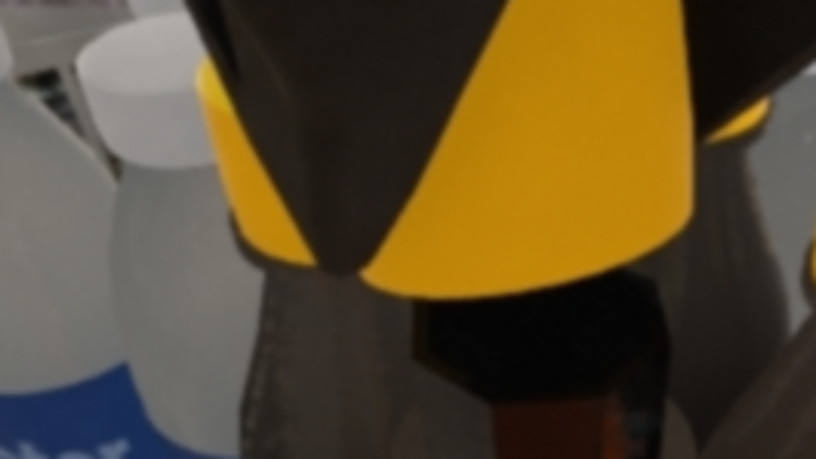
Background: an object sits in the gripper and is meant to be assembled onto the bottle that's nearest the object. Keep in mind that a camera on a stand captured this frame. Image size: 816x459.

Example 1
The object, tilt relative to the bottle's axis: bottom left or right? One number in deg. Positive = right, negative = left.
8

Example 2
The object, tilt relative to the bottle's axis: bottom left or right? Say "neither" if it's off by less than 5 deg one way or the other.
right

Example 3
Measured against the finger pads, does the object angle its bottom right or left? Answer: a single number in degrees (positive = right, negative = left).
0

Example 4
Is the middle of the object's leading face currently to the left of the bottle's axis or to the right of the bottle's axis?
left

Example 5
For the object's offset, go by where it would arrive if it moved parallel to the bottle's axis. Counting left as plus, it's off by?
0.9 mm

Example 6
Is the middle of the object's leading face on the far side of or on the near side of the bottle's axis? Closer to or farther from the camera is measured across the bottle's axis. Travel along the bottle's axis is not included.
far side

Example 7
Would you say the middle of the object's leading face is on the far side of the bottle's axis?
yes

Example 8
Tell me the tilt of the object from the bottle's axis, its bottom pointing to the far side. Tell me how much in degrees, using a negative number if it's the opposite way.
-13

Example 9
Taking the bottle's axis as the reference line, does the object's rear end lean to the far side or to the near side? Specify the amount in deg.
far side, 13 deg
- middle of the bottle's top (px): (538, 319)
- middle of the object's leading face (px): (523, 229)
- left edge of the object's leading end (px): (358, 259)
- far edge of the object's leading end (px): (526, 182)
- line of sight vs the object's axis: 74 deg
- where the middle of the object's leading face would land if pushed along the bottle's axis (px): (526, 297)
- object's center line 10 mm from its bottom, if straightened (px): (517, 102)
